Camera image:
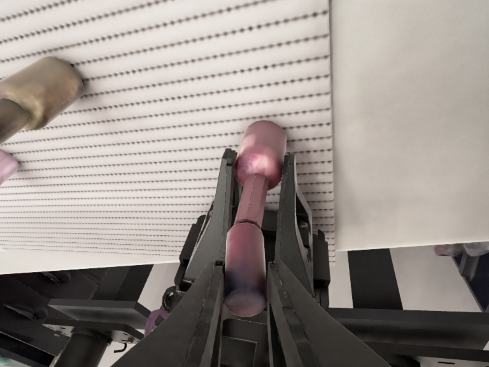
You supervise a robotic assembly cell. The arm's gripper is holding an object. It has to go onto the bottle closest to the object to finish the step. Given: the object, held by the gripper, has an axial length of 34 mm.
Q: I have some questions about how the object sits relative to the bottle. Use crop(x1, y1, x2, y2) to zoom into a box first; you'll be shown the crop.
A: crop(160, 170, 330, 340)
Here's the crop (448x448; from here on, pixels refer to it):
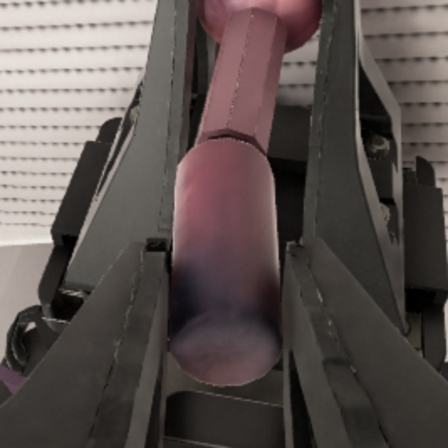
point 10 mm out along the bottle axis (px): (220, 202)
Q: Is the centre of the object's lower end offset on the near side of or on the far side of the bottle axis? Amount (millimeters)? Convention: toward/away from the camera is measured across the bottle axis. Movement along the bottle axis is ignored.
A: near side, 0.3 mm
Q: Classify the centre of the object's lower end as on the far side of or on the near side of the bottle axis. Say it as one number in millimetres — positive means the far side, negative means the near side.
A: -0.3
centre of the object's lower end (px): (224, 176)
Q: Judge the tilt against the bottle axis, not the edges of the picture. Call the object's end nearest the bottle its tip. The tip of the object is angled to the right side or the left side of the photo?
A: It is angled to the left side.
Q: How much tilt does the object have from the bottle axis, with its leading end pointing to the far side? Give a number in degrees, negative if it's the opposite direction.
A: 19
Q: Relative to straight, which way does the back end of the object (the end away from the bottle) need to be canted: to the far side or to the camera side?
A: Far side
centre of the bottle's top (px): (230, 151)
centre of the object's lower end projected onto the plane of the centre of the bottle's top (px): (229, 149)
